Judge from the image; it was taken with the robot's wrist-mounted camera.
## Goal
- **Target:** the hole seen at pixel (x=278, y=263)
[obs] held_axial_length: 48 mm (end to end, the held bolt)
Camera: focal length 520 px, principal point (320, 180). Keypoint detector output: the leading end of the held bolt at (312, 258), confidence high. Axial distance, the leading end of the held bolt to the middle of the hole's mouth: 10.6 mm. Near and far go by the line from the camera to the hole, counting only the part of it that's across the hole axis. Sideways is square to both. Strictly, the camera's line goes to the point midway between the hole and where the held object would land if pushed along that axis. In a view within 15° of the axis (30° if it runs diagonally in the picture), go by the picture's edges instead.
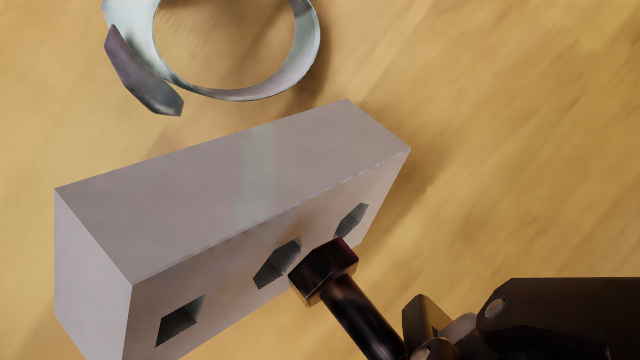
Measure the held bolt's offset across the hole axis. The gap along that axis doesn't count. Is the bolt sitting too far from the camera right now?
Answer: No

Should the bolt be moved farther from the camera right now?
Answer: Yes

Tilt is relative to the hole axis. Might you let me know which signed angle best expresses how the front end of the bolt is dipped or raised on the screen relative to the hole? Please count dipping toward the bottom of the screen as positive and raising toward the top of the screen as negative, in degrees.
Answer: -6.8°

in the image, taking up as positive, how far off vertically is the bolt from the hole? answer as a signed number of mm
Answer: +8.4 mm
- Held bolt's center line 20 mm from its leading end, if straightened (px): (359, 304)
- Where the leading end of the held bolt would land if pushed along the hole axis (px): (289, 236)
